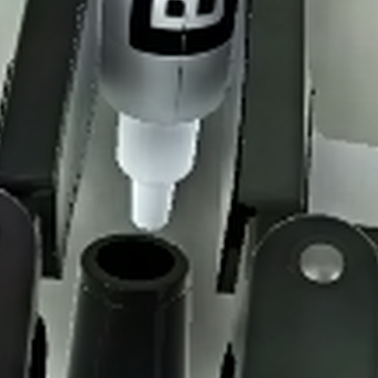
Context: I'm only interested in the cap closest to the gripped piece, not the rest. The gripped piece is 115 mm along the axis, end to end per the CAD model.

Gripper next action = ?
Swing the gripped piece's back end 13° away from the camera, pivoting on its leading end. Shift the gripped piece 5.9 mm towards the camera. Then slide it straight in.
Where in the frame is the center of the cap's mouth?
(135, 259)
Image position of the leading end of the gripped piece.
(149, 222)
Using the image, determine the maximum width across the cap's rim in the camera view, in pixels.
78 px
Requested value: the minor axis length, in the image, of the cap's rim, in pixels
41 px
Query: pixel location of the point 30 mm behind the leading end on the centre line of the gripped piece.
(165, 49)
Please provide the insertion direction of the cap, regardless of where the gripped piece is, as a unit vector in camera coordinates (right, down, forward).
[-0.08, 0.96, 0.27]
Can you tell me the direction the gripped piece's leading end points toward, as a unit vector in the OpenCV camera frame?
[-0.08, 0.87, 0.48]
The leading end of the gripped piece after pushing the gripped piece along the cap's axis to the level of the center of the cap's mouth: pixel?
(148, 239)
